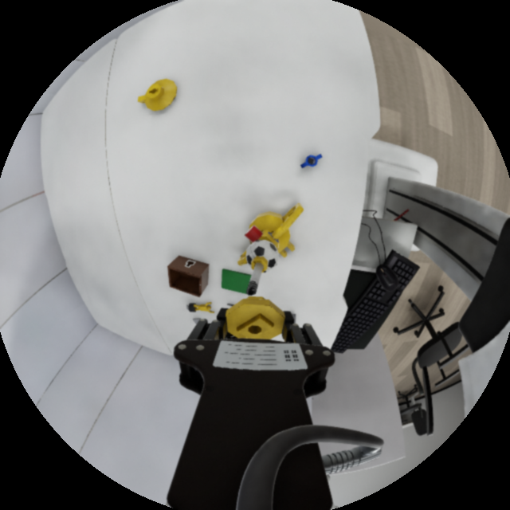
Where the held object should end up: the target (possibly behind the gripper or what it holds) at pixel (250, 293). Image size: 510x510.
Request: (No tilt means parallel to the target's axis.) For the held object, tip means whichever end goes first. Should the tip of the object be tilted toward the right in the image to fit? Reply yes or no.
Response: yes
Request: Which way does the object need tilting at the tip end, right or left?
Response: Right
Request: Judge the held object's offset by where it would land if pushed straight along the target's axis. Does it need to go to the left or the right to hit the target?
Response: left
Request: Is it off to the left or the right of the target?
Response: right
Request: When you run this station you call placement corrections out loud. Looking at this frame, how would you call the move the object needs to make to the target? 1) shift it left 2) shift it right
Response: 1
